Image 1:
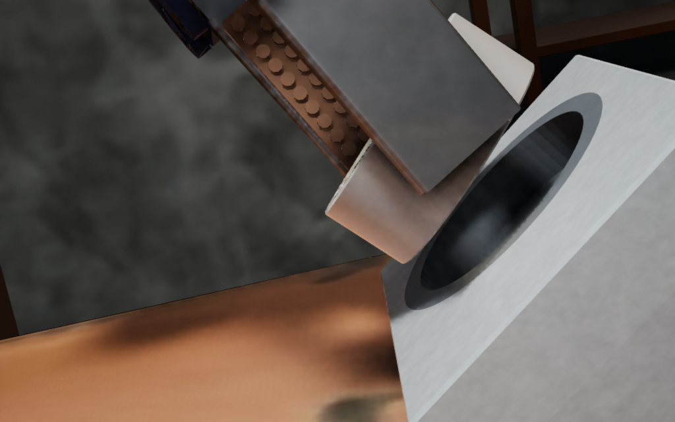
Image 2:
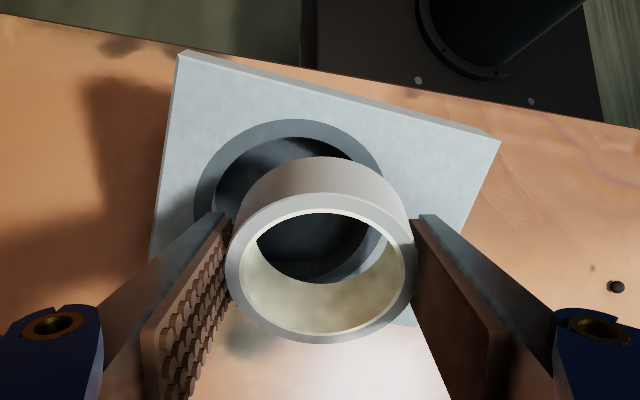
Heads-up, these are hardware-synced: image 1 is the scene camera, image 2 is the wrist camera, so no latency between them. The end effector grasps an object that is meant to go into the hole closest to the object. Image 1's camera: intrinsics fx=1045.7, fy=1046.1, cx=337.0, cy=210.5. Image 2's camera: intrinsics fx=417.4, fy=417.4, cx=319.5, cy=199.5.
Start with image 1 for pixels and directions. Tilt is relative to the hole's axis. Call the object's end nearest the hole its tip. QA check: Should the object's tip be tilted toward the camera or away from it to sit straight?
The tip should be tilted 6° away from the camera.

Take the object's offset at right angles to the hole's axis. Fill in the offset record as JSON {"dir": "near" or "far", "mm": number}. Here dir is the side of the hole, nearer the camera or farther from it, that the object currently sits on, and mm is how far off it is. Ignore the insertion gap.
{"dir": "near", "mm": 6.8}

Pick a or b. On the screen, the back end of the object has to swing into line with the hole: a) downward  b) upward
b

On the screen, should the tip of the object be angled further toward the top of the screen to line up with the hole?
No
